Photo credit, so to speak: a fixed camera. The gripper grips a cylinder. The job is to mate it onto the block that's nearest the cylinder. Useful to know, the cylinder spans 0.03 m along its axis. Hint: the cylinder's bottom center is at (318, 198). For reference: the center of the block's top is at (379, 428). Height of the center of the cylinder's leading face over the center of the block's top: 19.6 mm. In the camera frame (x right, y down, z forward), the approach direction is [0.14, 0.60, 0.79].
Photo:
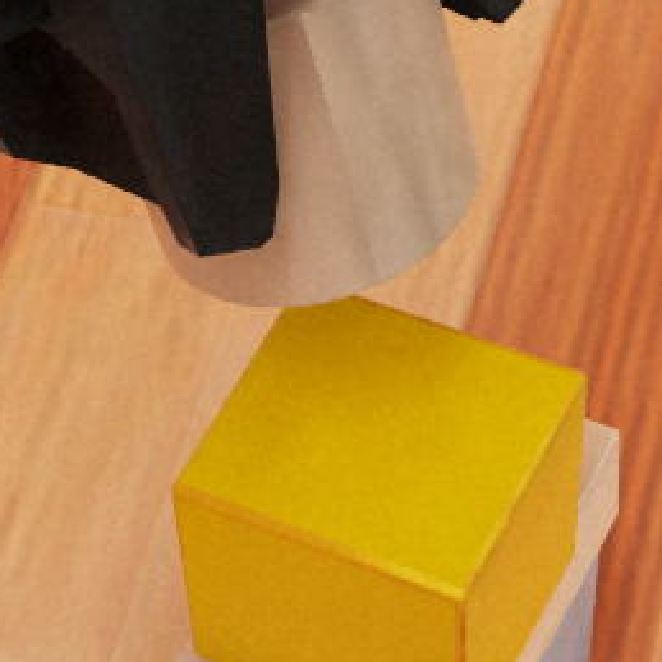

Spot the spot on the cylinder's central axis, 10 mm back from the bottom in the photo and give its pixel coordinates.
(291, 112)

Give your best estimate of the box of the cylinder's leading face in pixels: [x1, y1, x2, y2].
[160, 91, 481, 311]

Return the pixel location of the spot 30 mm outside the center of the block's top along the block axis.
(374, 214)

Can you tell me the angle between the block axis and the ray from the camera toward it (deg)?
37°

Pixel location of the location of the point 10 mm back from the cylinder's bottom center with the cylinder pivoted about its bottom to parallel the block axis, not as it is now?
(314, 122)

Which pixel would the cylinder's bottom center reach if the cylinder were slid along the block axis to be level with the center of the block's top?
(324, 335)

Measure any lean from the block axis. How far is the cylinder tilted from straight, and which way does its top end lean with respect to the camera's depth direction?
9 degrees, top end away from the camera

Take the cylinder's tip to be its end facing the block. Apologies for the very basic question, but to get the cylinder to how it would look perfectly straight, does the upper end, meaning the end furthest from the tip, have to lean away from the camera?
No

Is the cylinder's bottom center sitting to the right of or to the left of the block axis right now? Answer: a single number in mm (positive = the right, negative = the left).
-5

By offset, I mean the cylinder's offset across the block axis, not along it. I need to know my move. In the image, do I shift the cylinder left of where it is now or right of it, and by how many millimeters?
Right of it, 5 mm

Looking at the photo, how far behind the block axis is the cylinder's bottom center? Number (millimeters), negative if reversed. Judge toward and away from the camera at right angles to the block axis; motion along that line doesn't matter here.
+11

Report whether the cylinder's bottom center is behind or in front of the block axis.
behind
